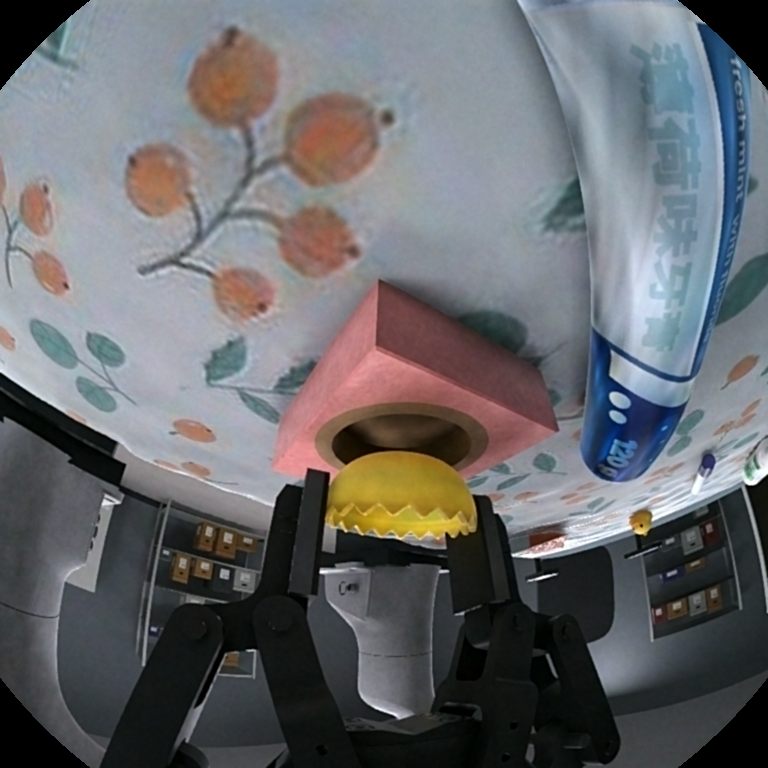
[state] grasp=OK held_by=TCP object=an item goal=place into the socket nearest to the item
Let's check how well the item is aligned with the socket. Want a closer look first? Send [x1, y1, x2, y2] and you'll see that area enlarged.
[220, 340, 500, 620]
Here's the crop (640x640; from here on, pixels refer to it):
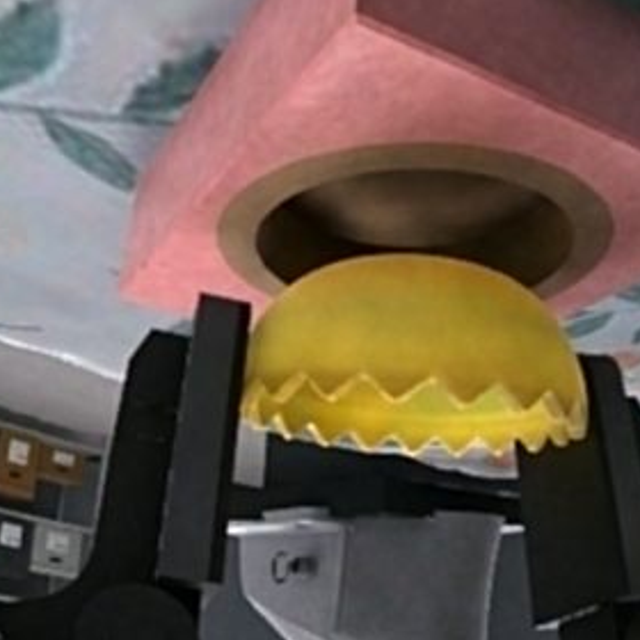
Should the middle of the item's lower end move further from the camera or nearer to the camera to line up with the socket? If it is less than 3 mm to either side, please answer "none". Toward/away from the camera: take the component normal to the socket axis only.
none
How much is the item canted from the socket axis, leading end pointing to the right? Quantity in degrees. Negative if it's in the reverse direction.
4
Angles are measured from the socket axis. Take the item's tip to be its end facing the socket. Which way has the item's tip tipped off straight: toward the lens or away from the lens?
Toward the lens, by 4°.
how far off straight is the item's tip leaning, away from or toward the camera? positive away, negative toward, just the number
-4°
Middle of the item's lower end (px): [416, 283]
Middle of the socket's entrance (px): [415, 254]
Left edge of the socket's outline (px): [257, 254]
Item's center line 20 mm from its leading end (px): [406, 423]
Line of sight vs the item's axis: 70 degrees
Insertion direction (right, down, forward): [0.01, -0.79, 0.61]
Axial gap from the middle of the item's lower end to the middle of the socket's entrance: 4.8 mm
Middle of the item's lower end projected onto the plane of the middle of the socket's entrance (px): [415, 253]
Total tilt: 6 degrees
